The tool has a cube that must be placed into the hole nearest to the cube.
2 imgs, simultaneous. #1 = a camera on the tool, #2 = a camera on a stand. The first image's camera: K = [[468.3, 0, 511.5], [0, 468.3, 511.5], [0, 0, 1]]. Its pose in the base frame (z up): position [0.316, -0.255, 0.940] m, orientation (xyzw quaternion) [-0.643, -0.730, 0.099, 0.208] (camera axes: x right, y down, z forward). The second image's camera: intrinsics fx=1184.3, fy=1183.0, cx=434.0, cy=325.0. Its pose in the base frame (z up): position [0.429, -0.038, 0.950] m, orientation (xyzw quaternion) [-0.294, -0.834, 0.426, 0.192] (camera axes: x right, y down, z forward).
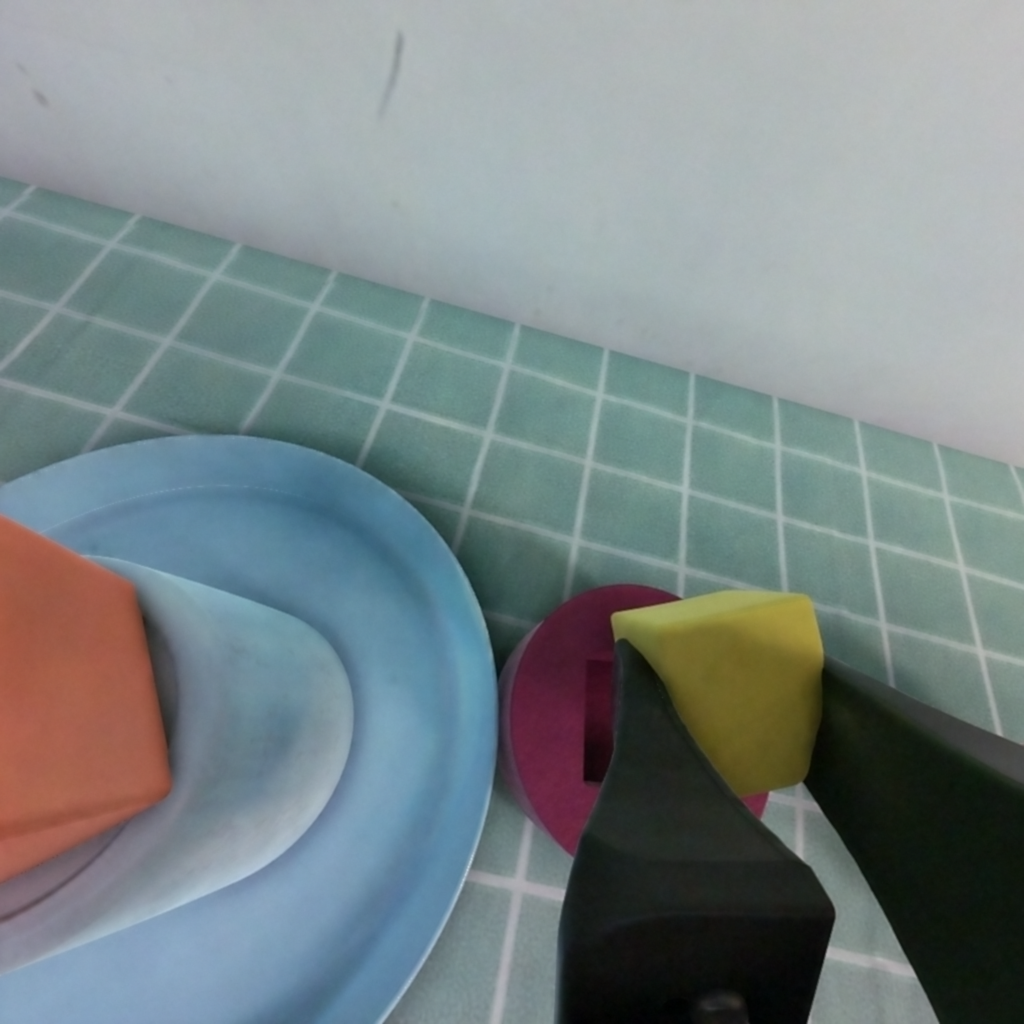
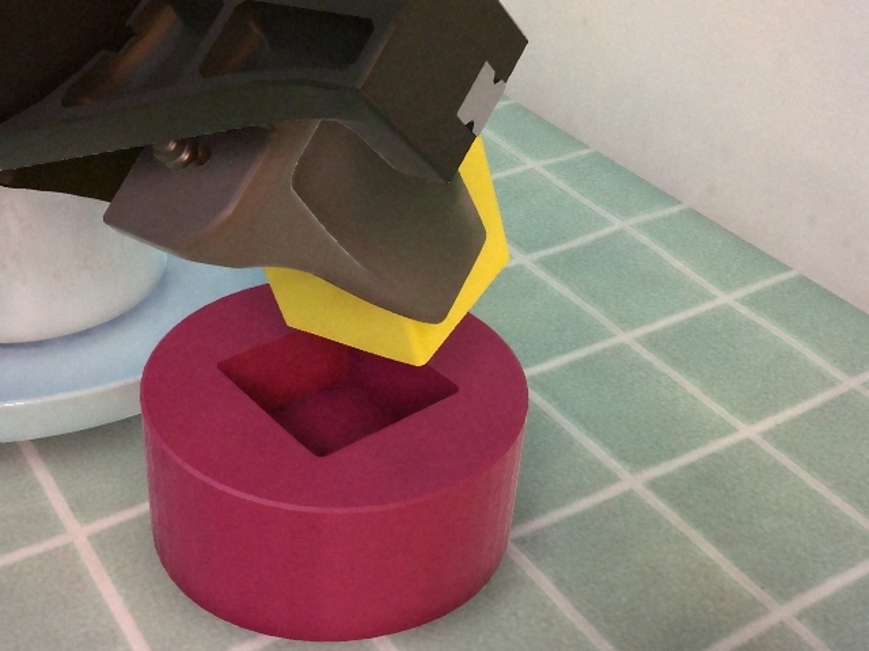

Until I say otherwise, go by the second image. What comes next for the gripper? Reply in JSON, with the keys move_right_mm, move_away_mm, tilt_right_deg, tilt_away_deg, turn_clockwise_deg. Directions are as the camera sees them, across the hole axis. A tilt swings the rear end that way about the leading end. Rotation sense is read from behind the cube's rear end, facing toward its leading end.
{"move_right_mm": -11.5, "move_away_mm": -6.1, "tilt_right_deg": 16, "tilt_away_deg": 7, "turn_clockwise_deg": 16}
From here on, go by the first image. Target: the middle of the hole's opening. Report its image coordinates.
[646, 718]
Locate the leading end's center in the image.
[683, 665]
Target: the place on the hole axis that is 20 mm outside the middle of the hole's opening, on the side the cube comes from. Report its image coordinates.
[681, 716]
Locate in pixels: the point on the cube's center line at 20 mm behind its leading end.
[722, 681]
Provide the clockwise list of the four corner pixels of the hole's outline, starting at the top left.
[585, 645], [701, 659], [712, 798], [583, 787]
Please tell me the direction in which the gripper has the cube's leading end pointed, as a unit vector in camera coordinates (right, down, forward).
[-0.07, 0.15, 0.99]
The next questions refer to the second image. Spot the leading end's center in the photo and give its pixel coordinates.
[397, 290]
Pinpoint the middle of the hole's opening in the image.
[337, 377]
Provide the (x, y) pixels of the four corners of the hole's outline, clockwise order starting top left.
[212, 364], [352, 308], [462, 390], [318, 459]
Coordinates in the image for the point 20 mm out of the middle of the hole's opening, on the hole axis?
[339, 296]
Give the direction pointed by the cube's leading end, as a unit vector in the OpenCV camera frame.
[0.20, 0.73, 0.65]
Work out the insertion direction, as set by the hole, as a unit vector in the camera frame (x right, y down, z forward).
[-0.07, 0.82, 0.56]
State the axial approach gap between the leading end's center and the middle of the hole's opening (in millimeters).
18
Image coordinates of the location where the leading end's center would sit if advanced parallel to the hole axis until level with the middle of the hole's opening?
[393, 362]
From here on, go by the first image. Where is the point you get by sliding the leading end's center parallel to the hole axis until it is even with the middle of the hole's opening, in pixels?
[653, 672]
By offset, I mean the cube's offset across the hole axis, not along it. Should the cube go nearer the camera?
Yes
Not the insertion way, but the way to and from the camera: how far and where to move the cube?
5 mm closer to the camera
